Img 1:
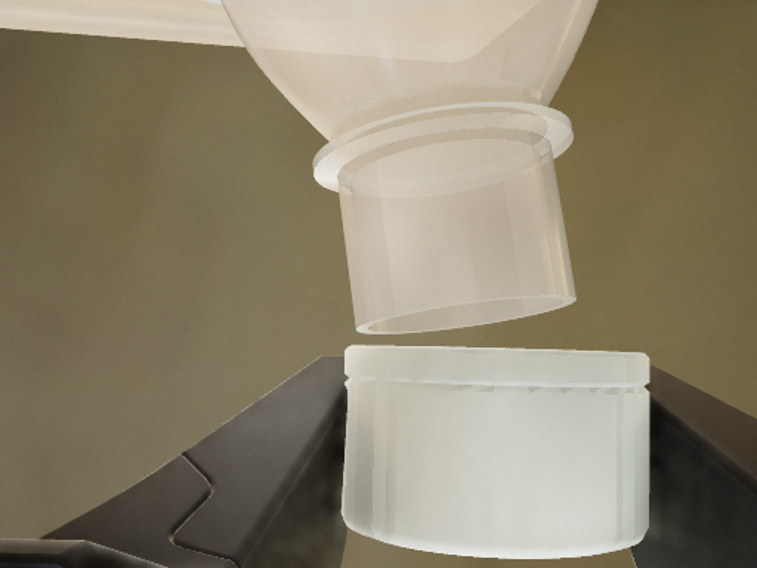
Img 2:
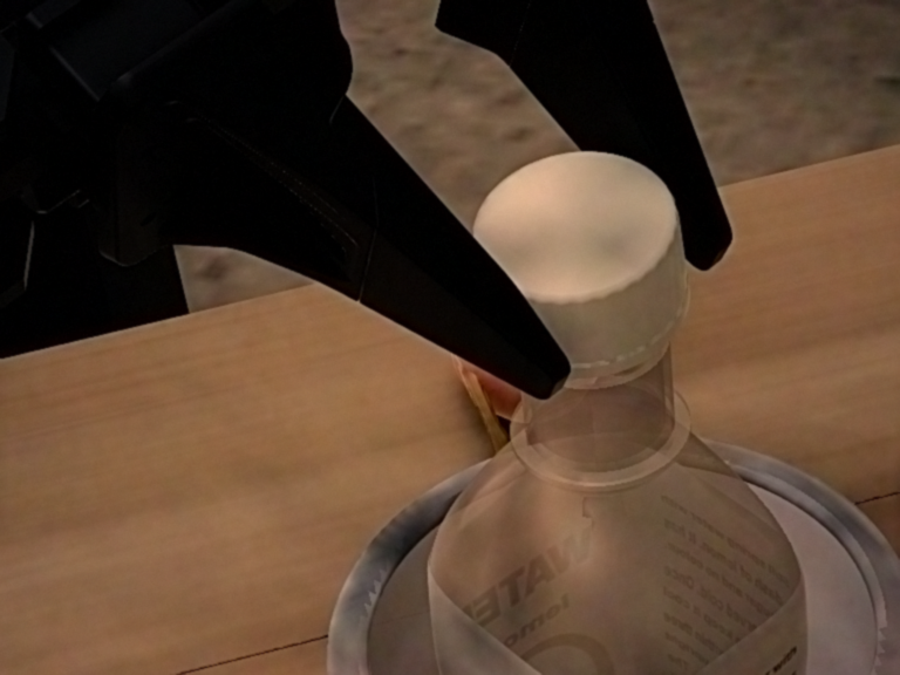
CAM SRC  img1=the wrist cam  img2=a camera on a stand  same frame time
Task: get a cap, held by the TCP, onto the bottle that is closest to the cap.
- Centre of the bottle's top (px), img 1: [465, 316]
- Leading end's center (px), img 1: [494, 349]
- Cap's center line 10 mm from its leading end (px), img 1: [492, 442]
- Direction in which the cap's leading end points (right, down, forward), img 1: [0.03, -1.00, 0.08]
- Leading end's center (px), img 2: [589, 303]
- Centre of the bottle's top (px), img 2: [592, 338]
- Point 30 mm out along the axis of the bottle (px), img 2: [577, 185]
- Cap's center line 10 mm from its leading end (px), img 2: [580, 260]
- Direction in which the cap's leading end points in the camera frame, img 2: [0.18, 0.66, 0.73]
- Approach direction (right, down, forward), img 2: [0.11, 0.77, 0.62]
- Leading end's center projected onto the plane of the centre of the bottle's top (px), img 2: [591, 324]
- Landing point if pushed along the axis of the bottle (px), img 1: [488, 310]
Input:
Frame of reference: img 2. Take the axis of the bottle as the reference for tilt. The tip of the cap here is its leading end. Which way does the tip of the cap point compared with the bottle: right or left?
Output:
Right
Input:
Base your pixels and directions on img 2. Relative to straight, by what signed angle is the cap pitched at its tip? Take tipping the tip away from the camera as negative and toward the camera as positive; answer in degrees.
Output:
-9°
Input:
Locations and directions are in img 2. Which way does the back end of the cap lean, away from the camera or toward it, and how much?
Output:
Toward the camera, 9 degrees.
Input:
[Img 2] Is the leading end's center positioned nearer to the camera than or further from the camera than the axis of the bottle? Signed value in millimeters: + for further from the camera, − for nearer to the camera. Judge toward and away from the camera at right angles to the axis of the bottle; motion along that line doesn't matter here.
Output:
+3.7
